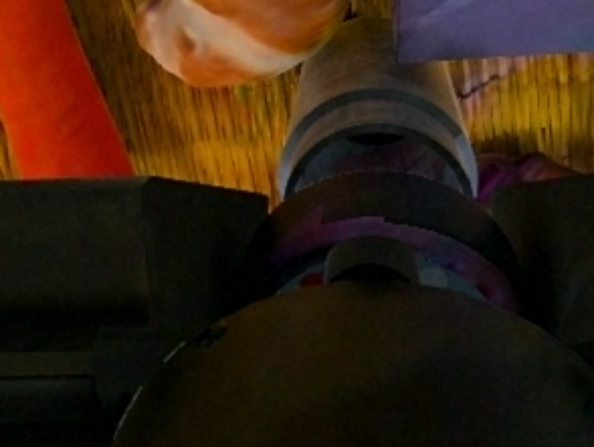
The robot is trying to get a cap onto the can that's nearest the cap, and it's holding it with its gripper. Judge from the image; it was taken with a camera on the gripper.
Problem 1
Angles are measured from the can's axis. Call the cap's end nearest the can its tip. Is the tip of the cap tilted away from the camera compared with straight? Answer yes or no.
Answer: no
